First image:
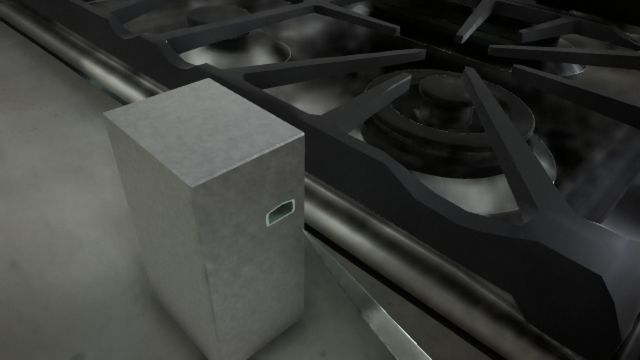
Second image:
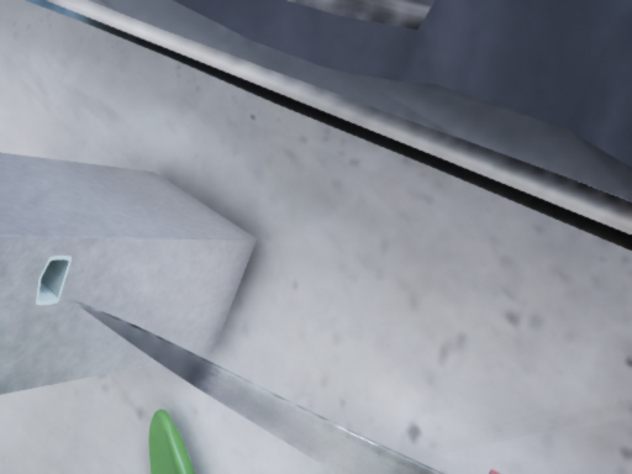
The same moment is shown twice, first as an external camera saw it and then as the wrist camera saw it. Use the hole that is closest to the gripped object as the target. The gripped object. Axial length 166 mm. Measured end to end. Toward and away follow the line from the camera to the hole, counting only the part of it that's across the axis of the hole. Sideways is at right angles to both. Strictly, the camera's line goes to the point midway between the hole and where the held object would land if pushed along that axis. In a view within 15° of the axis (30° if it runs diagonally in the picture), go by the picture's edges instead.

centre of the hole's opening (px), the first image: [280, 211]
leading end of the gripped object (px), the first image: [298, 225]
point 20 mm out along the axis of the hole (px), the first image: [330, 248]
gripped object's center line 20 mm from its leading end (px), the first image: [346, 280]
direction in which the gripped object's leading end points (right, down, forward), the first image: [-0.65, -0.68, 0.34]
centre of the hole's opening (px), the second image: [52, 280]
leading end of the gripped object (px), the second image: [73, 300]
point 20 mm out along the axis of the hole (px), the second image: [109, 335]
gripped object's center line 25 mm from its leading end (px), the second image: [185, 363]
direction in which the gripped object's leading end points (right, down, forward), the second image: [-0.88, -0.42, 0.22]
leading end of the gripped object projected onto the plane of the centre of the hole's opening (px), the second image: [53, 281]
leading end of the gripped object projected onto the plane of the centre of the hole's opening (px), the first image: [280, 212]

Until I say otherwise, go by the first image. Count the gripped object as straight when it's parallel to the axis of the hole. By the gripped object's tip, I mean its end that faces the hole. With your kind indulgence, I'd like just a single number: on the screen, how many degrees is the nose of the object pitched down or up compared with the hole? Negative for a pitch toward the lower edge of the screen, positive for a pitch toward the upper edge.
+11.4°

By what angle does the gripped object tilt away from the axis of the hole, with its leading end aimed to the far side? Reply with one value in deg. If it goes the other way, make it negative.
-15.9

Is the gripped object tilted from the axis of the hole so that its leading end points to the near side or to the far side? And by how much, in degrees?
15.9° to the near side

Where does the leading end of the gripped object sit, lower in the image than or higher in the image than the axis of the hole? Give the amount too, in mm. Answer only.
0.3 mm lower

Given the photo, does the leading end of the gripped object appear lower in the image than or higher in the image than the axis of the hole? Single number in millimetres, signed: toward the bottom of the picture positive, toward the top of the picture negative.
0.3

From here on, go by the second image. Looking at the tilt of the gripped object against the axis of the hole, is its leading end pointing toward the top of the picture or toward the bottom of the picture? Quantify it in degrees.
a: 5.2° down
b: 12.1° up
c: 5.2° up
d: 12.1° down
d

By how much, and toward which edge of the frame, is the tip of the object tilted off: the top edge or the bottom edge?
12.1° toward the bottom edge
